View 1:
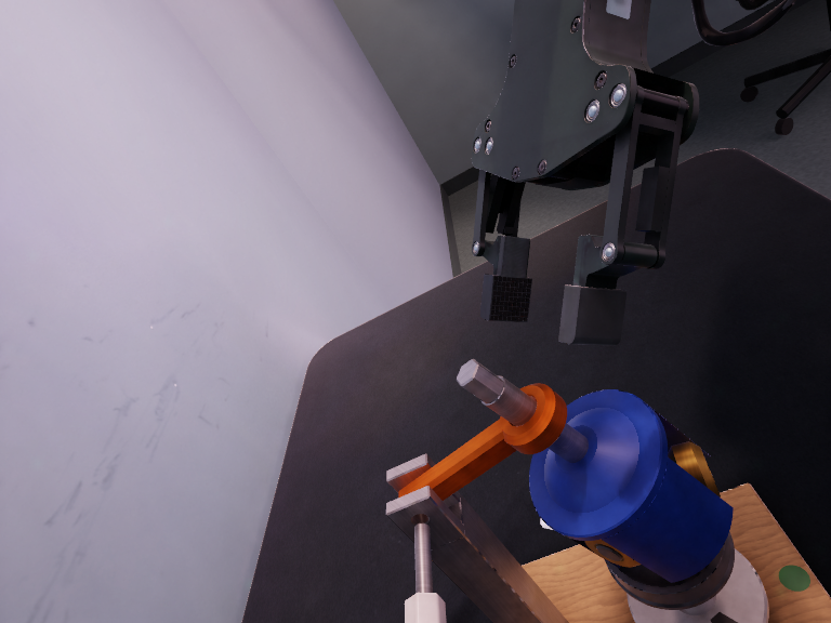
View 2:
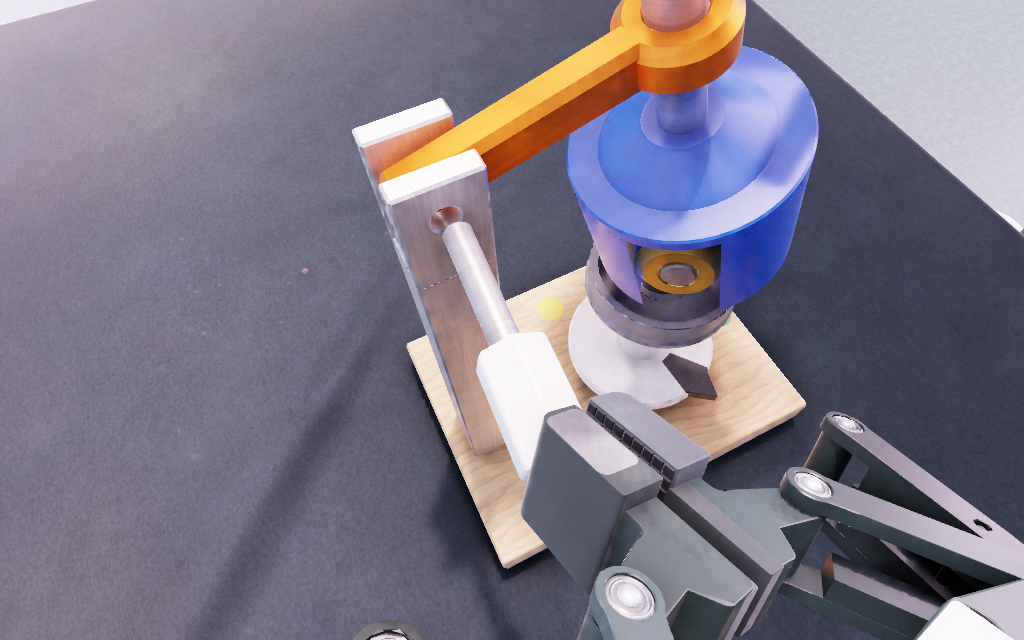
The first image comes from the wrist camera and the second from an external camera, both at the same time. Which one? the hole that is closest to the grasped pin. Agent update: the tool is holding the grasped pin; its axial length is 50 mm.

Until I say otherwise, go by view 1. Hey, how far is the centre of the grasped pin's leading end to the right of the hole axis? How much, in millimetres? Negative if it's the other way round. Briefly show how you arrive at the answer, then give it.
Leading end at (421, 525), hole at (420, 519)
Gap along the axis ≈ 3.2 mm
Pushed straight in, it lands at (421, 518)
Its miss has a component of 1.3 px to the right
Scale that way ≈ 2.52 px/mm
Offset = 1.3 / 2.52 = 0.5 mm
Final answer: 0.5

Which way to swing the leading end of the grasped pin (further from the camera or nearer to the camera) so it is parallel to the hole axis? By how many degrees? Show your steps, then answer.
If it were straight, the grasped pin would be seen about 54° from end-on
It's seen about 60° from end-on
Its tail end leans 60 - 54 = 6° further from the camera, so its leading end points nearer to the camera
Final answer: 6° further
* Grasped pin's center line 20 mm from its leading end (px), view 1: (423, 577)
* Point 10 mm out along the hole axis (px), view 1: (421, 542)
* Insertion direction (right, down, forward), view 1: [-0.03, -0.54, 0.84]
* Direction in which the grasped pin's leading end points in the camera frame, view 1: [-0.03, -0.61, 0.79]
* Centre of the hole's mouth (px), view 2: (445, 219)
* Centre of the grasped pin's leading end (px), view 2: (455, 228)
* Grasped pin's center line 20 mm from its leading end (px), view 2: (492, 312)
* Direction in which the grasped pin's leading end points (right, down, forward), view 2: [-0.38, -0.83, 0.40]
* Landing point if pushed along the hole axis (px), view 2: (449, 217)

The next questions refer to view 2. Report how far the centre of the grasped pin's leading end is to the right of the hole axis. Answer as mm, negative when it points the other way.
0.7
